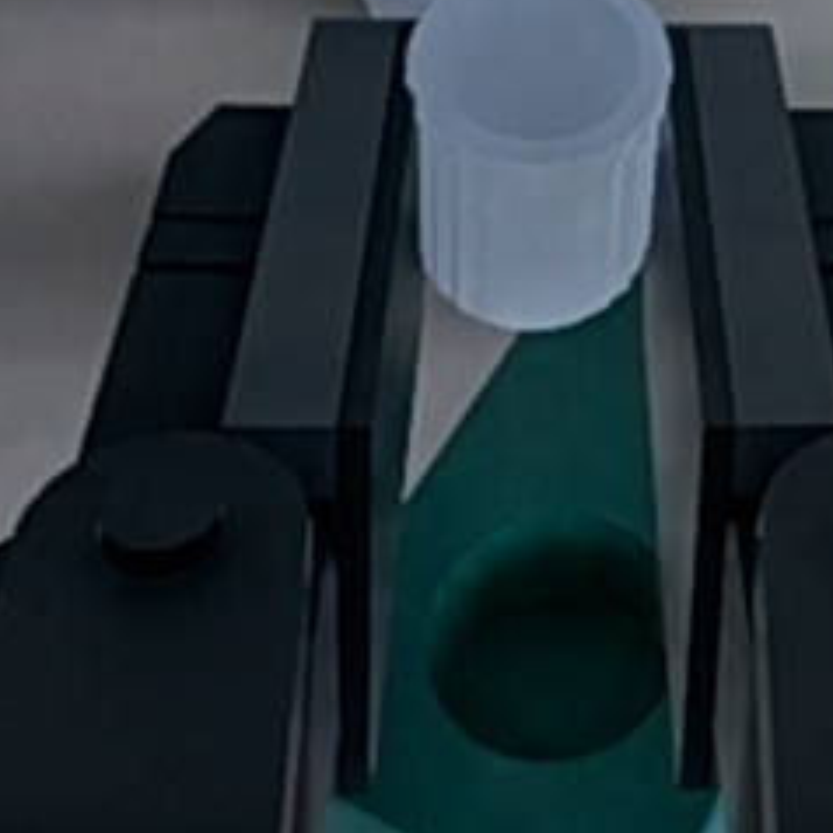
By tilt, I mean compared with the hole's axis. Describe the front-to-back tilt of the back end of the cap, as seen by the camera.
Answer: Leaning toward the camera
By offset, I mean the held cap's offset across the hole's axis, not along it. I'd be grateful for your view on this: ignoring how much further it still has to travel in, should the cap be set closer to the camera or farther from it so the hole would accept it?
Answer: closer
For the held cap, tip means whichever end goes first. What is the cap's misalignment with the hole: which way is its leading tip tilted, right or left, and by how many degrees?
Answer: Left, 4 degrees
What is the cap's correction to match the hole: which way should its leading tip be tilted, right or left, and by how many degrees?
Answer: Right, 4 degrees
